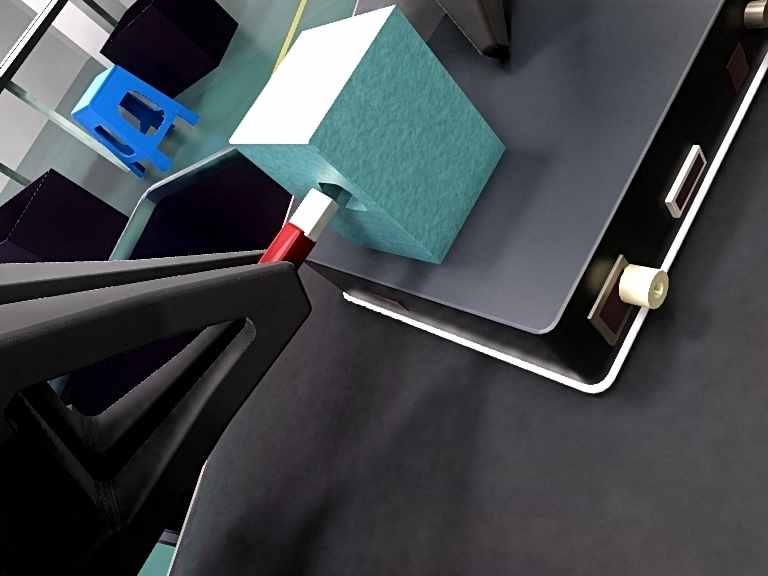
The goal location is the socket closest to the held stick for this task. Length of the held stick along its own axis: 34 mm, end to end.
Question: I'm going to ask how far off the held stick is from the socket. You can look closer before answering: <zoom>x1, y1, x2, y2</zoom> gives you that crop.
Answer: <zoom>260, 160, 390, 290</zoom>
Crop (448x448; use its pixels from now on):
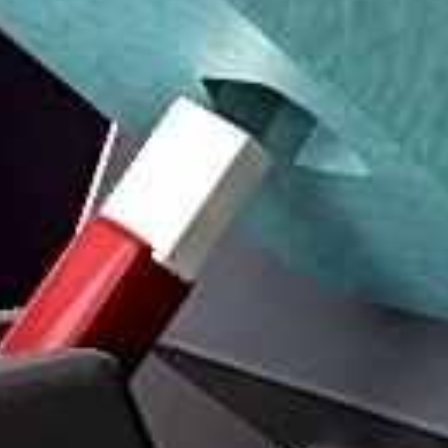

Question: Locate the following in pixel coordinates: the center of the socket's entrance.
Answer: (284, 126)

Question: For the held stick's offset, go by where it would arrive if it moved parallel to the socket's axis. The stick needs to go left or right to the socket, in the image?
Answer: Right

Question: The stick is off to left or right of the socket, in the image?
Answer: Left

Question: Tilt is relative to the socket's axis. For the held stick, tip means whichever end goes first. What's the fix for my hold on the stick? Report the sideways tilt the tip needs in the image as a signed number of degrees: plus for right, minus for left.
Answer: -2.8°

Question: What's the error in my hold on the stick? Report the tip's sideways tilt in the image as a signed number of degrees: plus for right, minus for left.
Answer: 2.8°

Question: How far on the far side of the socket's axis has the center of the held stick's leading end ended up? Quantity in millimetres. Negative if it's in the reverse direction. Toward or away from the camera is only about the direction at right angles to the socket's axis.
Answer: 3.1

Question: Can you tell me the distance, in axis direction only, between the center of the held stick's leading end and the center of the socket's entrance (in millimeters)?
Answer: 1.2 mm

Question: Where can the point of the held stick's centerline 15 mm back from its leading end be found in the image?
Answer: (104, 305)

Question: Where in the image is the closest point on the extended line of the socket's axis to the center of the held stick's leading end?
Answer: (275, 141)

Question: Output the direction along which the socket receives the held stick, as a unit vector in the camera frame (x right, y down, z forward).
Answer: [0.49, -0.85, 0.18]

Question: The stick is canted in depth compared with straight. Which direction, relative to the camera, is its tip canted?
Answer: Toward the camera

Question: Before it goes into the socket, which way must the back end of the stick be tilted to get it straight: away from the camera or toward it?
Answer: The back end must be tilted 9.6° toward the camera.

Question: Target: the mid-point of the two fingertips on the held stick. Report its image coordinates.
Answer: (122, 408)

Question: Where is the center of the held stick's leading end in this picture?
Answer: (228, 126)
